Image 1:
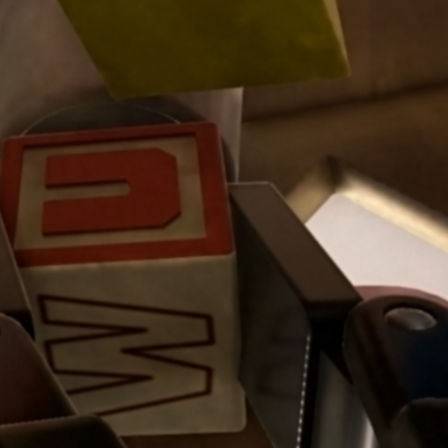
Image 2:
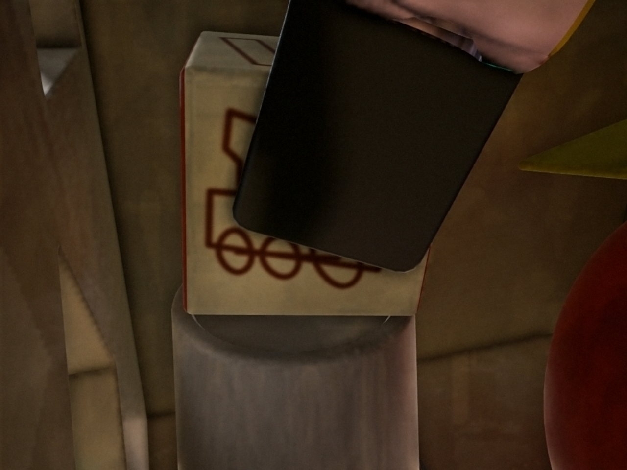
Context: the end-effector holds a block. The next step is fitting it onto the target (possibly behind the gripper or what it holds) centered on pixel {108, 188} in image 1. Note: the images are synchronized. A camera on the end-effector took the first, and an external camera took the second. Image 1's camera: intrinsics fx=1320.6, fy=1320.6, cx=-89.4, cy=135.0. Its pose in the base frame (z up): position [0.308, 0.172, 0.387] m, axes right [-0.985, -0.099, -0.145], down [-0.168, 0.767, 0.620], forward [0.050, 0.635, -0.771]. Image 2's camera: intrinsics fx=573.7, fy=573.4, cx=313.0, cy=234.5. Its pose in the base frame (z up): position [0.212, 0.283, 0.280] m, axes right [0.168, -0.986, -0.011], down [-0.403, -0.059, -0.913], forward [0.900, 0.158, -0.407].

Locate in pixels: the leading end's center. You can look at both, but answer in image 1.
(118, 213)
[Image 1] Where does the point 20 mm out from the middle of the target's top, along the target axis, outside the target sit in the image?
(104, 283)
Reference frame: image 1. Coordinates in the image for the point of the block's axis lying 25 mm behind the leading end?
(120, 327)
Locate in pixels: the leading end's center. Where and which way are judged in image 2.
(294, 261)
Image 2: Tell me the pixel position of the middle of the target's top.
(293, 289)
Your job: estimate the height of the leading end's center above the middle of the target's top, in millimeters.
5.7 mm
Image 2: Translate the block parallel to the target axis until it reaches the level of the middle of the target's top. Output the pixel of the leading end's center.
(295, 294)
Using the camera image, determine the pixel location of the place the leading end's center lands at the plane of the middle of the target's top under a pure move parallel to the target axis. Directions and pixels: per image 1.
(119, 187)
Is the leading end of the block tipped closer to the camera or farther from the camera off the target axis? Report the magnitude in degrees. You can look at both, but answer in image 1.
farther, 6°
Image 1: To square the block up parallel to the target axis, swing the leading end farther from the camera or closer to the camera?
closer
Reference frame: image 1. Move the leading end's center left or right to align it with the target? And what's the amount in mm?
left, 1.5 mm
